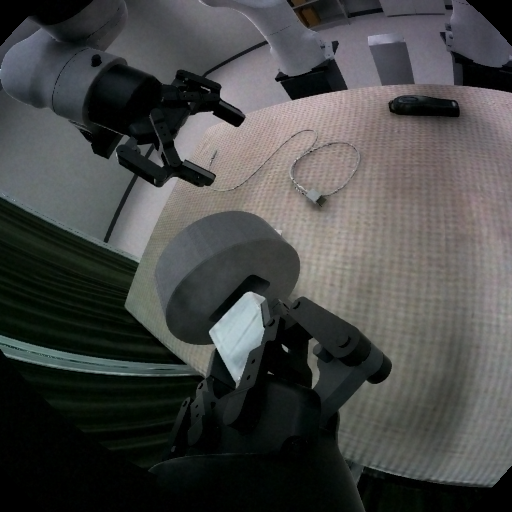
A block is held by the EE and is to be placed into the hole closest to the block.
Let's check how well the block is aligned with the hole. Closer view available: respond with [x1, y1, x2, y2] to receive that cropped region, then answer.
[140, 230, 290, 380]
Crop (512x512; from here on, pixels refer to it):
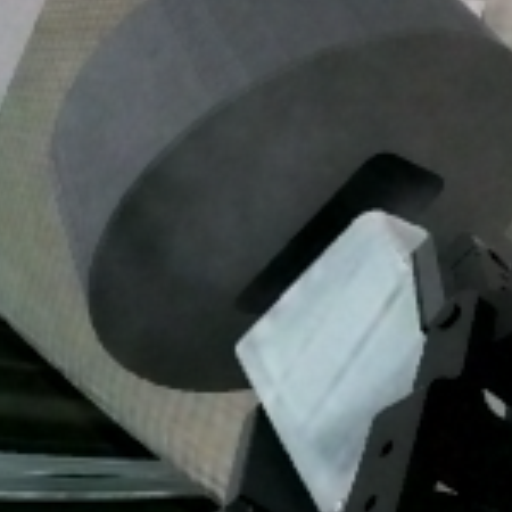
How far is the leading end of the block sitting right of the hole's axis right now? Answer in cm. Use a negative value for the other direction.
-0.8
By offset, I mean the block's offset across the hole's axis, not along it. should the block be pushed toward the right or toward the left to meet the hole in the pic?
toward the right
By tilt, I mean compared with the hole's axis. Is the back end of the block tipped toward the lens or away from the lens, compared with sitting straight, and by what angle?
Toward the lens, 2°
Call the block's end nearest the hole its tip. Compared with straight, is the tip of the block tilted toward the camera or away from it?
The tip is tilted 2° away from the camera.
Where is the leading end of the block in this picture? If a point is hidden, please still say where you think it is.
(329, 290)
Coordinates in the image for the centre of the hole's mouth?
(340, 245)
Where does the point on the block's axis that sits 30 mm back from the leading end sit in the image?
(390, 386)
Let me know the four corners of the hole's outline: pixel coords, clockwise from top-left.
(379, 146), (451, 182), (309, 324), (225, 308)
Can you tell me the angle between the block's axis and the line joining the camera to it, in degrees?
59°
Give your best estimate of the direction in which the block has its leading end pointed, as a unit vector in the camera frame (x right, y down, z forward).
[-0.50, -0.58, 0.65]
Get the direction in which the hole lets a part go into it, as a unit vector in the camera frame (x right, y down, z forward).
[-0.49, -0.60, 0.63]
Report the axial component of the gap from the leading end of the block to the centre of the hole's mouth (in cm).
0.9 cm
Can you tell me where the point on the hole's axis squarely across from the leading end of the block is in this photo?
(357, 272)
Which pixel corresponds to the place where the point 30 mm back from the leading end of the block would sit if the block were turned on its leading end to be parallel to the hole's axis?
(389, 388)
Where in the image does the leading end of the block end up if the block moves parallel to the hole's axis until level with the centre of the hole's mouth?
(312, 263)
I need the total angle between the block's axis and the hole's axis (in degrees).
2°
